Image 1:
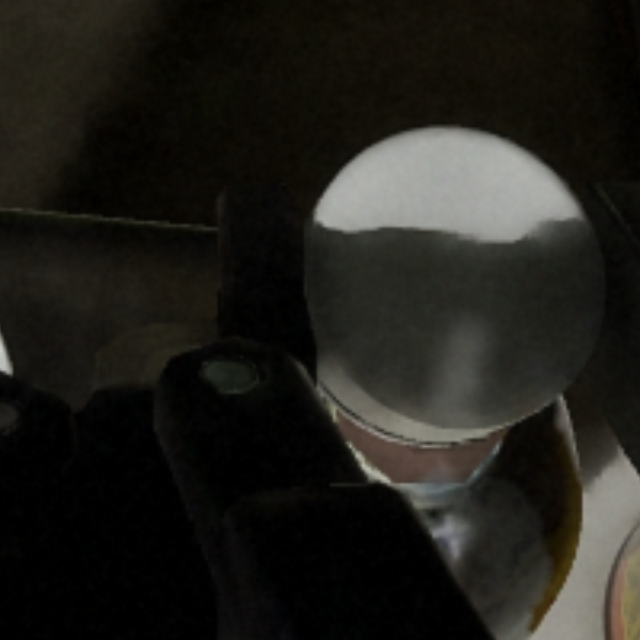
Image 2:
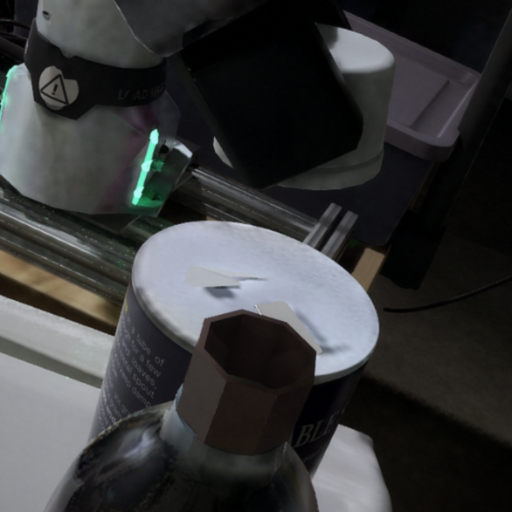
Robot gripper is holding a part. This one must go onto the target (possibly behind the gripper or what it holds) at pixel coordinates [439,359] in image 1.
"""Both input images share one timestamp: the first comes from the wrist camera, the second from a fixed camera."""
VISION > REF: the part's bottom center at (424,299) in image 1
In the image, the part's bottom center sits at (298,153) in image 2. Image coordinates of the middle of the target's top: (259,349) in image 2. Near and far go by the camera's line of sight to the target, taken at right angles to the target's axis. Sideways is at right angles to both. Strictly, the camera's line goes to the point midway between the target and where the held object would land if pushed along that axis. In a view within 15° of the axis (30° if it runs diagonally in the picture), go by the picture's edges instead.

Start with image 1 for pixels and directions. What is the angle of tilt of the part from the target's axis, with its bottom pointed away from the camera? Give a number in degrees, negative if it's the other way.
10.1
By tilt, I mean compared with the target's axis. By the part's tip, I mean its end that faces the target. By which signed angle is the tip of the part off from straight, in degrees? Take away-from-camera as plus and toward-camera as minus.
+10.1°
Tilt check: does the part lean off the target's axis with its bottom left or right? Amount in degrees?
5.9° left
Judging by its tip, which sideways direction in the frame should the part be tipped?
Right
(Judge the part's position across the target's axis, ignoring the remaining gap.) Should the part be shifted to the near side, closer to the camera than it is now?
No
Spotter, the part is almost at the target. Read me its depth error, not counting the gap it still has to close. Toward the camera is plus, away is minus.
+9.1 mm
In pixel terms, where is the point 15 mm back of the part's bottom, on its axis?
(450,279)
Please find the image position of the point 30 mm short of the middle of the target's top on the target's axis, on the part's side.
(483,281)
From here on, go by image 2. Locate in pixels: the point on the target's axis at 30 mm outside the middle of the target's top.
(306,224)
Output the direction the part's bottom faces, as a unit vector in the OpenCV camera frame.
[-0.15, 0.84, 0.51]
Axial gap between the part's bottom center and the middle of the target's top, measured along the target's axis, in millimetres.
38.9 mm
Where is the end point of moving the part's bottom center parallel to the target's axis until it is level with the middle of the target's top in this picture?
(239,316)
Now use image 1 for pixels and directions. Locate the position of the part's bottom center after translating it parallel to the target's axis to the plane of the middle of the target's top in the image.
(376,399)
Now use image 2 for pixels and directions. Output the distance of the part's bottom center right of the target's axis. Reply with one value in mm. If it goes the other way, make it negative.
-6.0
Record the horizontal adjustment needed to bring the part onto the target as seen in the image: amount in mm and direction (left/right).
6.0 mm right
